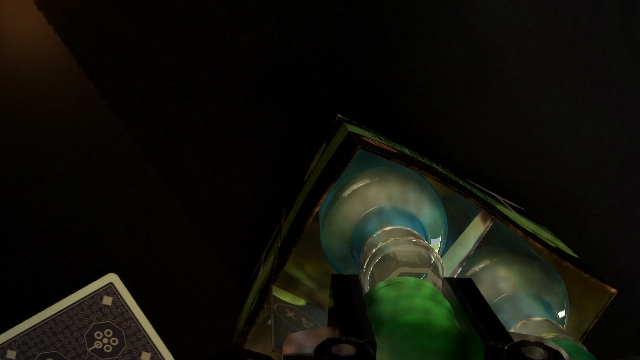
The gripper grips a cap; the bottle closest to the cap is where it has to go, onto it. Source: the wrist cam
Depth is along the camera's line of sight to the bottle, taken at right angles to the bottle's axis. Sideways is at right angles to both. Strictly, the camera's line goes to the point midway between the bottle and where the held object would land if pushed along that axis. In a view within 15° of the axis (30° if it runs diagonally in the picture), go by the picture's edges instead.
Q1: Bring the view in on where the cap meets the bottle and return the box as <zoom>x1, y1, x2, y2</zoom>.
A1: <zoom>330, 170, 520, 360</zoom>
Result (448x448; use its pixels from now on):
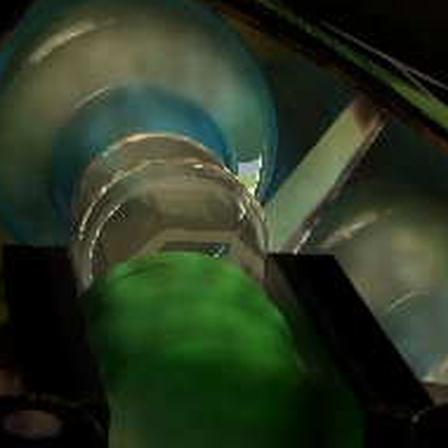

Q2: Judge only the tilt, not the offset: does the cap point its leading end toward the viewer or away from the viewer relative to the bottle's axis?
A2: Toward

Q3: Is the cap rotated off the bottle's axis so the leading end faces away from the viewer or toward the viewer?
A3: Toward

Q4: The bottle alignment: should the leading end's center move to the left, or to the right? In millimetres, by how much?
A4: Right, 4 mm

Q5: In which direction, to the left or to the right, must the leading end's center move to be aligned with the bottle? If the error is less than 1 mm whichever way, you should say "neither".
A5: Right
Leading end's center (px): [168, 353]
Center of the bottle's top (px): [192, 308]
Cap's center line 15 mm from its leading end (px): [193, 428]
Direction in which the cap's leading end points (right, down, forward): [-0.04, -0.29, 0.96]
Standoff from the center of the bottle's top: 10 mm
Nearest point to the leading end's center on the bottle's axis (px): [206, 344]
